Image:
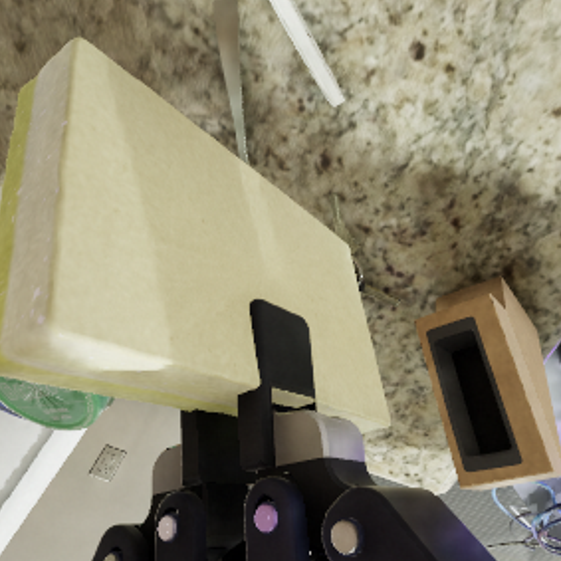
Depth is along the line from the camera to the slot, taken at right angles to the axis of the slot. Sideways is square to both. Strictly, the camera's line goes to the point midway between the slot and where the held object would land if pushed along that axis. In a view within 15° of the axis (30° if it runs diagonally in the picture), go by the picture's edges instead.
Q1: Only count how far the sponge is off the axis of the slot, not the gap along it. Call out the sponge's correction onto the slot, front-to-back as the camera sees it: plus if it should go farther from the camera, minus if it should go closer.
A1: +7.0 mm
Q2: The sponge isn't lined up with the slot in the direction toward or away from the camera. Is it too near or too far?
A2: Too near
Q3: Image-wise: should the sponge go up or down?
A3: Up
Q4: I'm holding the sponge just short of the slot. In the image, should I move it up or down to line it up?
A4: up
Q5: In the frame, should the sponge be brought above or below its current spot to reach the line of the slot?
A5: Above
